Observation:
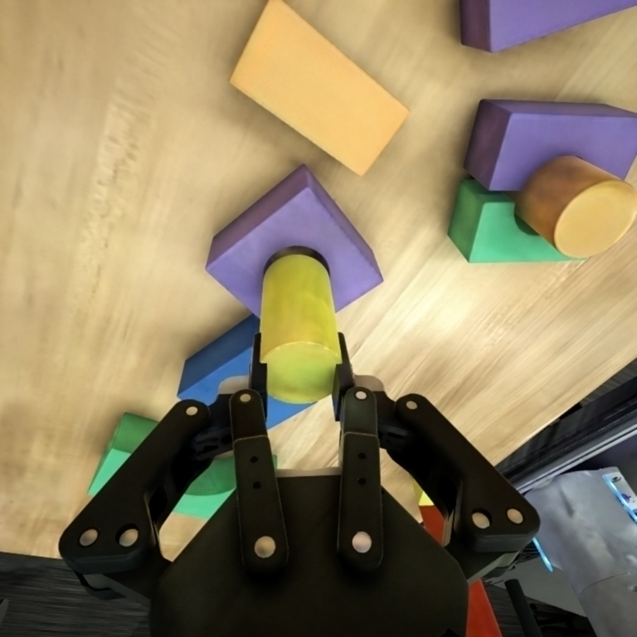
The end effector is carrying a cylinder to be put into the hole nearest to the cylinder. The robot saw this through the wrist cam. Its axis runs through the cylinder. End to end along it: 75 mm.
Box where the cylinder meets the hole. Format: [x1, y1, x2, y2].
[210, 220, 430, 440]
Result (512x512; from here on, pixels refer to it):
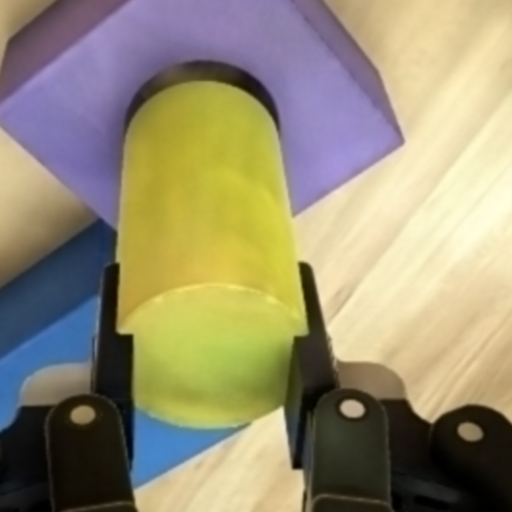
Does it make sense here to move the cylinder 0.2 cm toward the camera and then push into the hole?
Yes. It's already straight, so go ahead.
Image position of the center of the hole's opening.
(202, 130)
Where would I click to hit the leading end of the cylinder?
(202, 147)
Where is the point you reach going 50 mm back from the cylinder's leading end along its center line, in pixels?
(207, 278)
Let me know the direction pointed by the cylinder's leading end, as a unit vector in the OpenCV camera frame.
[-0.07, -0.61, 0.79]
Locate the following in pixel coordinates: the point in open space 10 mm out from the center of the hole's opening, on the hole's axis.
(203, 152)
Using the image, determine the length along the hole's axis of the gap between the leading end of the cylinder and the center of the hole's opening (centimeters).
0.5 cm
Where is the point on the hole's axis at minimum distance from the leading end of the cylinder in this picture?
(203, 141)
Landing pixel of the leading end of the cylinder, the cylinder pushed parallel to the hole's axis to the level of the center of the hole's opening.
(201, 136)
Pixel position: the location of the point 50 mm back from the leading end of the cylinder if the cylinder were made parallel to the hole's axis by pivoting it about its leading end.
(211, 277)
